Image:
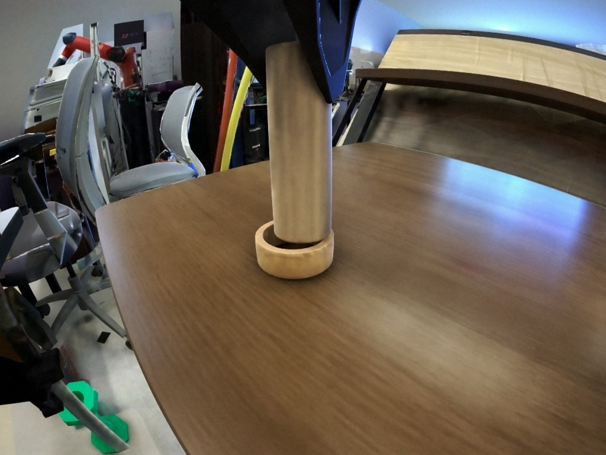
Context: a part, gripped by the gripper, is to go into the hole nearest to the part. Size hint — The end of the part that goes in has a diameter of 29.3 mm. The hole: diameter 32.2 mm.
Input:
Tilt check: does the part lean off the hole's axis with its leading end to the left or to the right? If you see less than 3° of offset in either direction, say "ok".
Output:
ok
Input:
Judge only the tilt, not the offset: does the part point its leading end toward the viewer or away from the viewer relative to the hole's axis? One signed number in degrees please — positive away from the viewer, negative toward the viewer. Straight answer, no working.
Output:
-2.6
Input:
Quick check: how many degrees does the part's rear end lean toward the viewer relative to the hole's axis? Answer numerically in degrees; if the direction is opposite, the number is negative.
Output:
-2.6
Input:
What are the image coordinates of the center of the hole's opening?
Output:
[294, 232]
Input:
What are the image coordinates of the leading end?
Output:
[302, 230]
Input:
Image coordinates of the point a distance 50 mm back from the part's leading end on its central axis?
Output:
[299, 132]
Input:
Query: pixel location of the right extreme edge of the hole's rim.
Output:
[325, 232]
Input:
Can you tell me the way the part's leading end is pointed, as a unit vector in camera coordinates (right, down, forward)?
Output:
[0.03, 0.91, 0.41]
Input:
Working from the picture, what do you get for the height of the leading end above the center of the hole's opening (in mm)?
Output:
1 mm
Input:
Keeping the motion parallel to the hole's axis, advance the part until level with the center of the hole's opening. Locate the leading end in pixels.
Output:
[302, 232]
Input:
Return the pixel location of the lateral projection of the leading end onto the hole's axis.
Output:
[294, 231]
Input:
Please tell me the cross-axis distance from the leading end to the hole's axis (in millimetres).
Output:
4 mm
